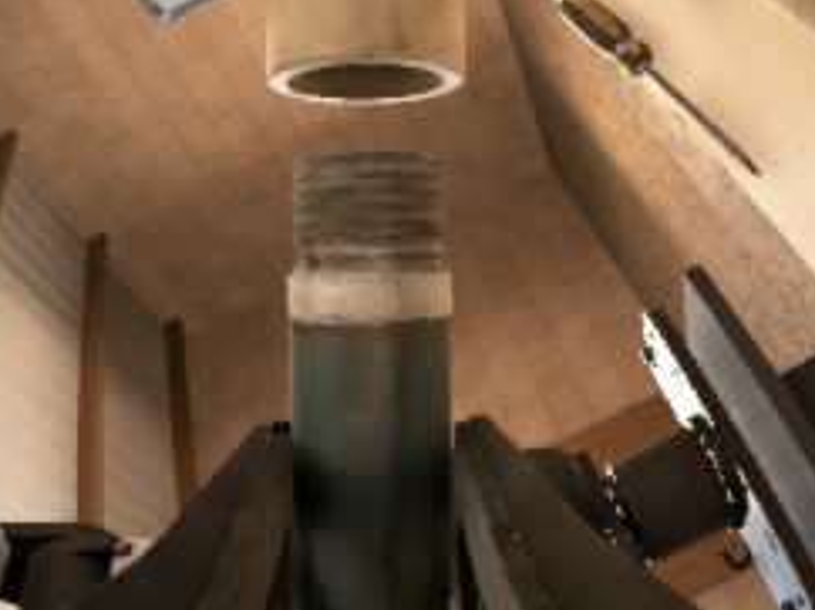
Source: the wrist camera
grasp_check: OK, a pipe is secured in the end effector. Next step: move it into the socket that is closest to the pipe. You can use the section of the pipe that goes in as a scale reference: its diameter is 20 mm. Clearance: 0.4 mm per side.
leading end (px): (367, 162)
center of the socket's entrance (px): (365, 83)
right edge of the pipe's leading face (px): (443, 161)
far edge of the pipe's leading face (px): (367, 172)
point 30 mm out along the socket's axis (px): (368, 303)
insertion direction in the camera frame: [-0.01, -1.00, 0.00]
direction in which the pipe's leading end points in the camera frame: [-0.02, -1.00, 0.01]
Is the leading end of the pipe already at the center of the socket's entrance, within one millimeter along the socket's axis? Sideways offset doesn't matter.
no
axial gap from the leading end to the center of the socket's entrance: 11 mm
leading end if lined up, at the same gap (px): (367, 165)
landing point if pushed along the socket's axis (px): (366, 77)
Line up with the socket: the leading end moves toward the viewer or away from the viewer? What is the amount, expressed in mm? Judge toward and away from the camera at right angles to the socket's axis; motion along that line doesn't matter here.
4 mm away
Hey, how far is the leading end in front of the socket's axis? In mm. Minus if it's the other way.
4
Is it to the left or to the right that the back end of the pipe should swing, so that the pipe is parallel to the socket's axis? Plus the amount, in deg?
0°
